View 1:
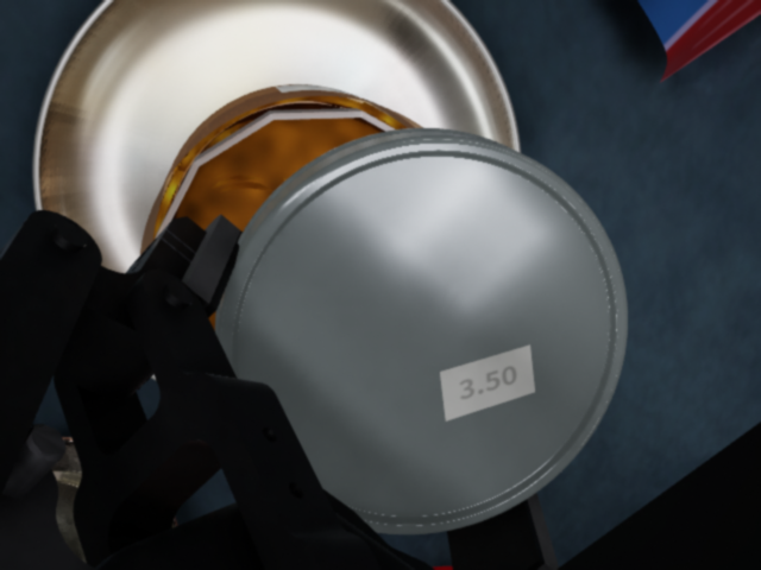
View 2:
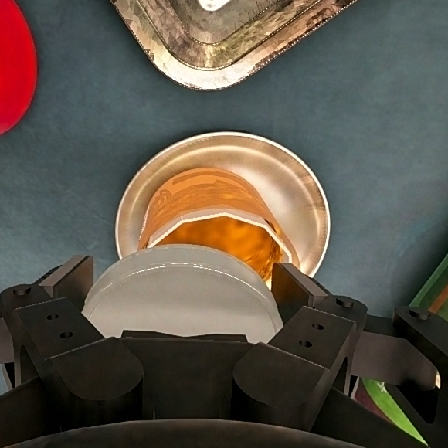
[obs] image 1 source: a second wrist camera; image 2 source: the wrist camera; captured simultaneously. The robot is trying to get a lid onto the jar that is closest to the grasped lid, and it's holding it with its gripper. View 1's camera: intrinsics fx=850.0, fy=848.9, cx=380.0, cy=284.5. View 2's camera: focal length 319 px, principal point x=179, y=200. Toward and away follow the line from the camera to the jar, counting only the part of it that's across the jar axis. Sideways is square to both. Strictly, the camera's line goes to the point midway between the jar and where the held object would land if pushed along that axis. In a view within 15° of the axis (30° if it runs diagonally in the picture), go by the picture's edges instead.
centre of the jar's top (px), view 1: x=322, y=277
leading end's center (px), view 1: x=417, y=328
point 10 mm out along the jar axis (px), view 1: x=327, y=289
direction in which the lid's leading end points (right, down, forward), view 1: [-0.18, -0.26, 0.95]
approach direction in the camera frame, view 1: [-0.17, -0.27, 0.95]
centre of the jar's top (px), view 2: x=216, y=284
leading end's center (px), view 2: x=180, y=328
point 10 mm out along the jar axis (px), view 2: x=218, y=298
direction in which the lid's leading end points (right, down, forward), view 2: [0.01, -0.38, 0.93]
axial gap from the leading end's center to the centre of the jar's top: 0.0222 m
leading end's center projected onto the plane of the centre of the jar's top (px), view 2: x=180, y=295
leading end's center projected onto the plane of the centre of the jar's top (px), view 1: x=397, y=299
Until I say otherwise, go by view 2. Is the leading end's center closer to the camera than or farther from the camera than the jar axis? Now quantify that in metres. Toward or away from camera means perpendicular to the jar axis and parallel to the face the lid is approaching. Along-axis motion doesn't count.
0.0054 m farther
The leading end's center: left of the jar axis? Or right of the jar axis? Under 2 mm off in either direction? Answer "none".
left
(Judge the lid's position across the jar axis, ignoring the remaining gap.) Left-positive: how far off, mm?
18.0 mm
